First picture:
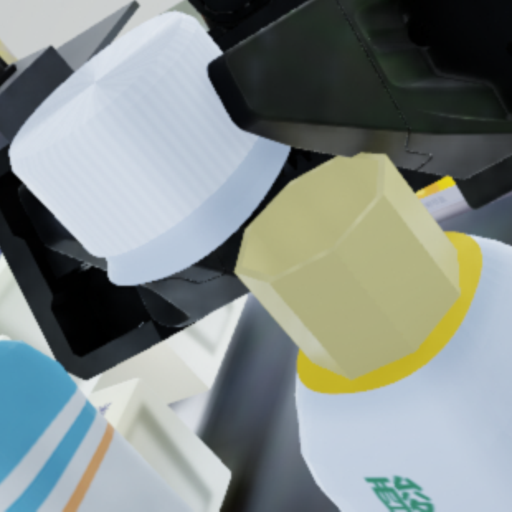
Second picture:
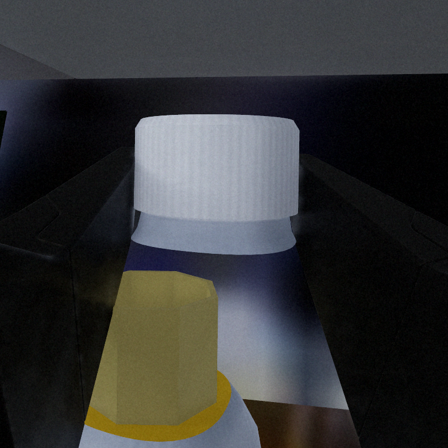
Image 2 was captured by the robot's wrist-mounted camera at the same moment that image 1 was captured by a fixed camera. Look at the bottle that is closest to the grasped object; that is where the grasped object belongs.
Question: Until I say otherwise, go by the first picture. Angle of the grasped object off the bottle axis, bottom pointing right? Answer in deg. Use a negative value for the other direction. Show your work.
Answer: Bottom at (199, 201)
20 mm back along its center line: (121, 112)
If it were straight, that would be at (122, 111)
The difference has a component of 1.4 px left
At about 6.37 px/mm, that's 1.4 / 6.37 = 0.2 mm
Its upper end leans asin(0.2 / 20) = 1° that way, so its bottom points right
Answer: +1
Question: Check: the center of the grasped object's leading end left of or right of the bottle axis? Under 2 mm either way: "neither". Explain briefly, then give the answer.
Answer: Bottom at (199, 201), bottle at (309, 213)
Gap along the axis ≈ 11.7 mm
Pushed straight on, it lands at (241, 251)
Its miss has a component of 76.4 px left
Scale that way ≈ 6.03 px/mm
Offset = 76.4 / 6.03 = 12.7 mm
Answer: Left
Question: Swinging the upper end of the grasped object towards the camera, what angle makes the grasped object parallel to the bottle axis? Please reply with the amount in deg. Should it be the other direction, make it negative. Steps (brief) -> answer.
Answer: If it were straight, the grasped object would be seen about 70° from end-on
It's seen about 69° from end-on
Its upper end leans 70 - 69 = 1° towards the camera, so its bottom points away from the camera
Answer: -1
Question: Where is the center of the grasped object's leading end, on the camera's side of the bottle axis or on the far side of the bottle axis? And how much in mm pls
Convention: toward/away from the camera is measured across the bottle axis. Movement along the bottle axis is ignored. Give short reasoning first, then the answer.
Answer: The first picture: bottom at (199, 201), bottle at (309, 213)
The second picture: bottom at (213, 236), bottle at (151, 287)
Let g be the gap along the axis, d the offset away from the first picture's camera, and s the offset to the right in the first picture
s ≈ -12.7 mm
In the first picture it looks 12.9 mm out along the axis: 0.91 g + 0.42 d + 0.02 s = 12.9
In the second picture it looks 11.2 mm out along the axis: 0.96 g - 0.26 d - 0.13 s = 11.2
Solving: g = 11.6 mm, d = 6.2 mm
Answer: 6.2 mm to the far side
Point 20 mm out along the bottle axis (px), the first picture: (236, 123)
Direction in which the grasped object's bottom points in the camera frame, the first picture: [0.59, 0.73, 0.34]
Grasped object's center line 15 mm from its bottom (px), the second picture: (214, 171)
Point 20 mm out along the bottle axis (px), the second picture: (152, 199)
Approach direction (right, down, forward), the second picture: [-0.01, 1.00, 0.01]
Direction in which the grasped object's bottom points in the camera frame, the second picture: [-0.02, 1.00, 0.00]
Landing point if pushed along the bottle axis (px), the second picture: (212, 287)
